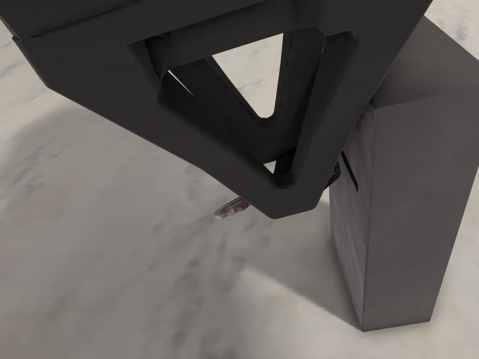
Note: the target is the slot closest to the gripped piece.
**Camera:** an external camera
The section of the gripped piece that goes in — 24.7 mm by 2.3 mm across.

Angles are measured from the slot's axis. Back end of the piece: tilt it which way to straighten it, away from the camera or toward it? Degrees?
Toward the camera, 14°
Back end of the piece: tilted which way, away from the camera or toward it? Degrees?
Away from the camera, 14°
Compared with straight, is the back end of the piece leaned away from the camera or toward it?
Away from the camera
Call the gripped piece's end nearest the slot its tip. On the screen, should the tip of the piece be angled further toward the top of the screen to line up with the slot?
No
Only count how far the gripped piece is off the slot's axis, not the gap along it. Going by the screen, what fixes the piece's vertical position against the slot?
Bring it lower
